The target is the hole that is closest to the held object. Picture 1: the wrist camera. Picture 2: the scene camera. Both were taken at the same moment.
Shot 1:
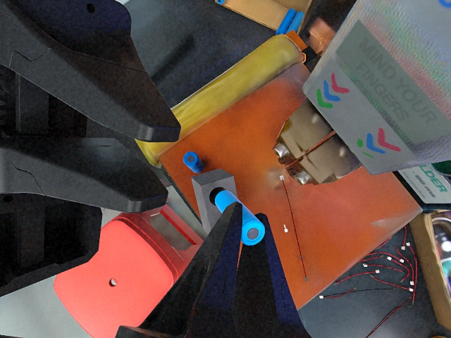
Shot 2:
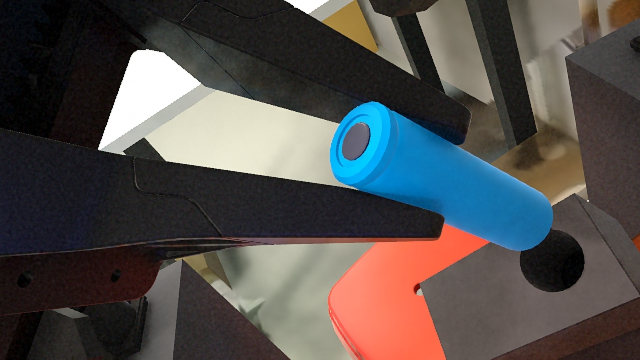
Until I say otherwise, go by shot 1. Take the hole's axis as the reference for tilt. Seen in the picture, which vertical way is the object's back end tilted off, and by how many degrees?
Down, 3°

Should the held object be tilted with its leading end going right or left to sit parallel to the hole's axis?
Left

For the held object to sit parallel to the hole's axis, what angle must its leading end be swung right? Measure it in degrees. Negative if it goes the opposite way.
-3

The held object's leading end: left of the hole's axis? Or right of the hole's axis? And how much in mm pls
Left, 4 mm

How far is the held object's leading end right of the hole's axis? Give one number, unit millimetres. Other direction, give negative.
-4

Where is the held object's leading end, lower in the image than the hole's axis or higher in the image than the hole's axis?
Higher

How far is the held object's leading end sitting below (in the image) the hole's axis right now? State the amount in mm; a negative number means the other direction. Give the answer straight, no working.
-5
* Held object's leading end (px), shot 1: (224, 199)
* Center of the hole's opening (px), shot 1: (218, 196)
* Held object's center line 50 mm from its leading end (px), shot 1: (253, 234)
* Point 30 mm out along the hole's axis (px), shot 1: (233, 208)
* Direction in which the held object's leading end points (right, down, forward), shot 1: [-0.31, -0.24, 0.92]
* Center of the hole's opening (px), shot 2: (550, 260)
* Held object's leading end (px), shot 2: (522, 219)
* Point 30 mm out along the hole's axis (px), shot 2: (489, 237)
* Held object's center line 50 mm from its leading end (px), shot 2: (354, 140)
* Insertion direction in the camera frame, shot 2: [0.74, 0.27, 0.61]
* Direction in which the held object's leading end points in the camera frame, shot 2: [0.78, 0.30, 0.54]
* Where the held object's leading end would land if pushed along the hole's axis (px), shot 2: (565, 239)
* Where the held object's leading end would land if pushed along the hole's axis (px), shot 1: (214, 191)

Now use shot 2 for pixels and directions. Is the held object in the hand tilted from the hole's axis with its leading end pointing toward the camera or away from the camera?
Toward

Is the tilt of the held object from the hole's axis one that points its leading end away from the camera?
No
